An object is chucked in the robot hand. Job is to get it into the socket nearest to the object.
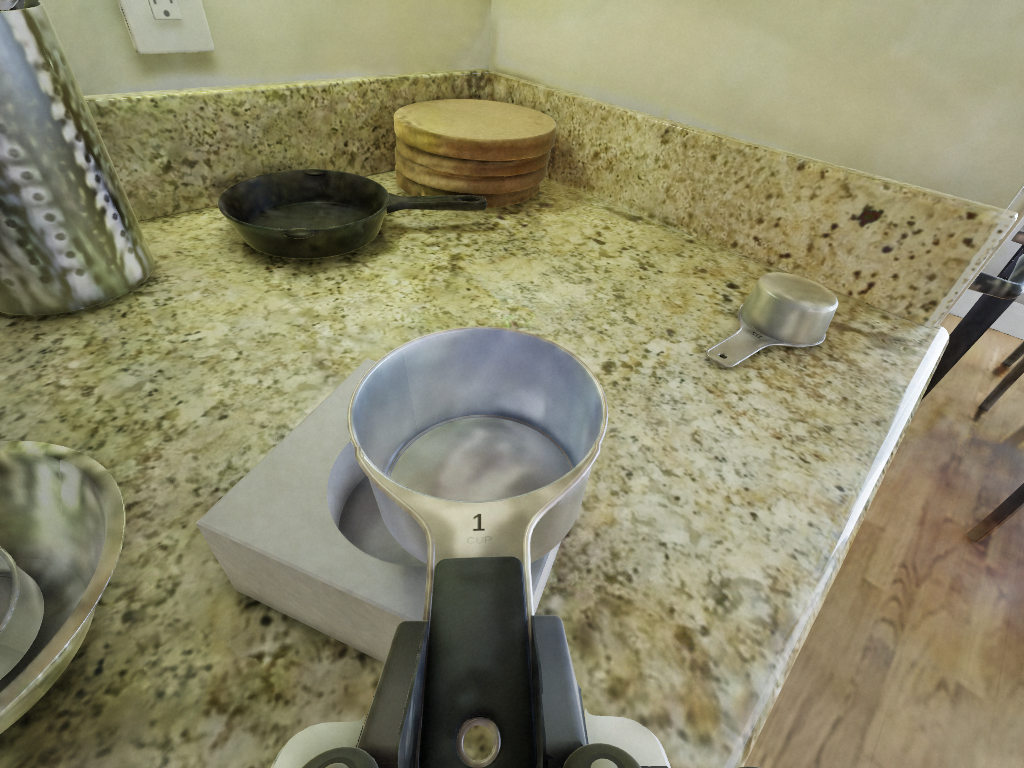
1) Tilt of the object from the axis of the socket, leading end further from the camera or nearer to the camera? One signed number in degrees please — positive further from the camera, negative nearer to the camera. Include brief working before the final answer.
If it were straight, the object would be seen about 37° from end-on
It's seen about 38° from end-on
Its rear end leans 38 - 37 = 1° further from the camera, so its leading end points nearer to the camera
Final answer: -1

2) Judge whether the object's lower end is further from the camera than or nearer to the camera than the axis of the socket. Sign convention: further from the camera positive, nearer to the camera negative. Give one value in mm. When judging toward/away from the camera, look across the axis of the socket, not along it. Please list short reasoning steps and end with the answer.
Leading end at (481, 483), socket at (428, 476)
Gap along the axis ≈ 13.6 mm
Pushed straight in, it lands at (480, 503)
Its miss has a component of 28.6 px nearer to the camera
Scale that way ≈ 1.92 px/mm
Offset = 28.6 / 1.92 = 14.9 mm
Final answer: -14.9

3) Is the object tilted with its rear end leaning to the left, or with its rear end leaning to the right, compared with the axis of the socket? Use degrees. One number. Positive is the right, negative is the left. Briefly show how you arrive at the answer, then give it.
Leading end at (481, 483)
50 mm back along its center line: (479, 389)
If it were straight, that would be at (487, 390)
The difference has a component of 8.3 px to the left
At about 2.99 px/mm, that's 8.3 / 2.99 = 2.8 mm
Its rear end leans asin(2.8 / 50) = 3° that way, so its leading end points to the right
Final answer: -3

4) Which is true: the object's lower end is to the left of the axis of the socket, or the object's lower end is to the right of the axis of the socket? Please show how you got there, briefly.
Leading end at (481, 483), socket at (428, 476)
Gap along the axis ≈ 13.6 mm
Pushed straight in, it lands at (480, 503)
Its miss has a component of 51.8 px to the right
Scale that way ≈ 2.36 px/mm
Offset = 51.8 / 2.36 = 21.9 mm
Final answer: Right
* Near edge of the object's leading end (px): (486, 576)
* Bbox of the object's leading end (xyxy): [380, 414, 580, 577]
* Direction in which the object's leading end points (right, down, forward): [-0.02, 0.76, 0.65]
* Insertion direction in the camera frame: [-0.08, 0.75, 0.66]
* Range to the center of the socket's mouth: 22.3 cm
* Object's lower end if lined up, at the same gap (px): (427, 455)
